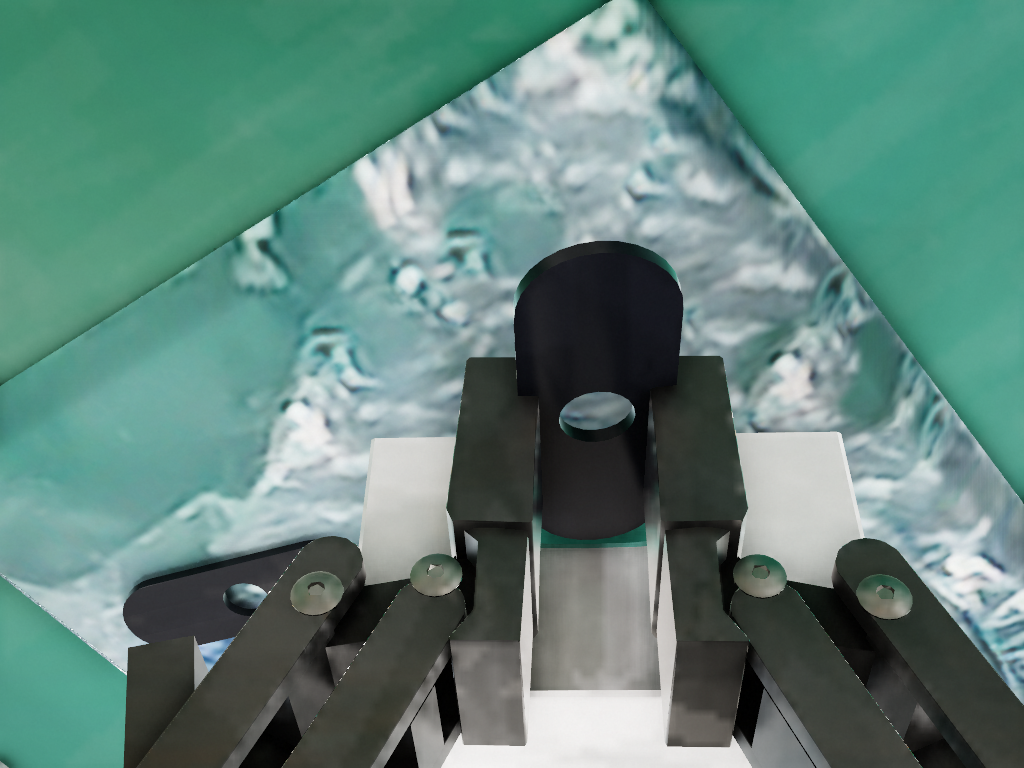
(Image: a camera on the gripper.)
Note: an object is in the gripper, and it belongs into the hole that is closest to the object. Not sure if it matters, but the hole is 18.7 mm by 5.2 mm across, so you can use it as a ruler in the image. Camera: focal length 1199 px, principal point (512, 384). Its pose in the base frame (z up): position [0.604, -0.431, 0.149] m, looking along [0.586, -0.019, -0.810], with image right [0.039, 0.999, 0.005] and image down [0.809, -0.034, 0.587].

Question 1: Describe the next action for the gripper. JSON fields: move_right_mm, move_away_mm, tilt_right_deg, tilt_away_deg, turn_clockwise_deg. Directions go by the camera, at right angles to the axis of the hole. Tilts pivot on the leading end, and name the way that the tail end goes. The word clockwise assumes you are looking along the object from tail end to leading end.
{"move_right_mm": -0.8, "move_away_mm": 1.9, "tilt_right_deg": 0, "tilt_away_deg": 0, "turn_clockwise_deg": 4}
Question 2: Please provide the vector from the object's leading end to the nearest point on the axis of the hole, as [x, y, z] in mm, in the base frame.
[-0.4, -0.7, -1.9]
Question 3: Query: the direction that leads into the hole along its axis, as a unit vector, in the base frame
[0.98, 0.00, -0.20]
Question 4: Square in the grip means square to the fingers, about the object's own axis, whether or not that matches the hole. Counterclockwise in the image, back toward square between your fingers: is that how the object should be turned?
No
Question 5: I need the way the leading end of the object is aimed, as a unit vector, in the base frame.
[0.98, 0.00, -0.20]
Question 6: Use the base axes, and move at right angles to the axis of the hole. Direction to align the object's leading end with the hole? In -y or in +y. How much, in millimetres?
-y, 0.7 mm
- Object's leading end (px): (594, 533)
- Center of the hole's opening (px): (587, 525)
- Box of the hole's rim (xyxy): [504, 506, 670, 543]
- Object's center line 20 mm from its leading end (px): (596, 417)
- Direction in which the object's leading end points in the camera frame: [0.04, 0.67, 0.74]
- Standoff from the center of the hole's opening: 1.0 mm
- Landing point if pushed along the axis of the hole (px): (593, 538)
